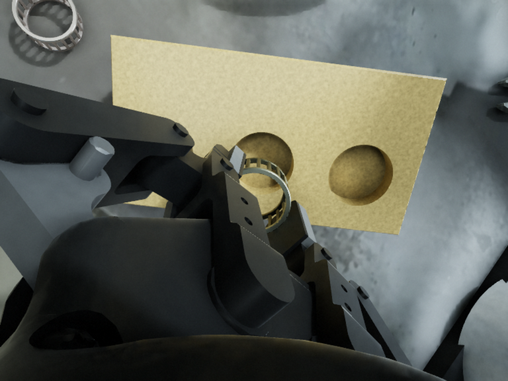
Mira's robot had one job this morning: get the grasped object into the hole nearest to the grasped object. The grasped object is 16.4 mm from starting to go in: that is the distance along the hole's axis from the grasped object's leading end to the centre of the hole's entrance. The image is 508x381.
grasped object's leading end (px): (254, 189)
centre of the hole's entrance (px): (261, 164)
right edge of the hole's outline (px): (293, 164)
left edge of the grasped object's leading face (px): (222, 189)
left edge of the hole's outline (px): (229, 164)
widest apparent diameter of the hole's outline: 65 px
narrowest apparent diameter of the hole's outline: 62 px
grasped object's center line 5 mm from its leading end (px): (254, 192)
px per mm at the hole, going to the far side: 1.8
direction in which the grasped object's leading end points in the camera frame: [0.03, -0.36, 0.93]
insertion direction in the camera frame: [0.01, -0.34, 0.94]
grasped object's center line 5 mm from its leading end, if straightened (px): (254, 192)
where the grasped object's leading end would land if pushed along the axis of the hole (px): (255, 179)
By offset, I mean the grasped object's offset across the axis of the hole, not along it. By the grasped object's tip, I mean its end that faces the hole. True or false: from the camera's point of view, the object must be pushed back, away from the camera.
False
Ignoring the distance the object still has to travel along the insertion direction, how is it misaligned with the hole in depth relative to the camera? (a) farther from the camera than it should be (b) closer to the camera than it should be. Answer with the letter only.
a
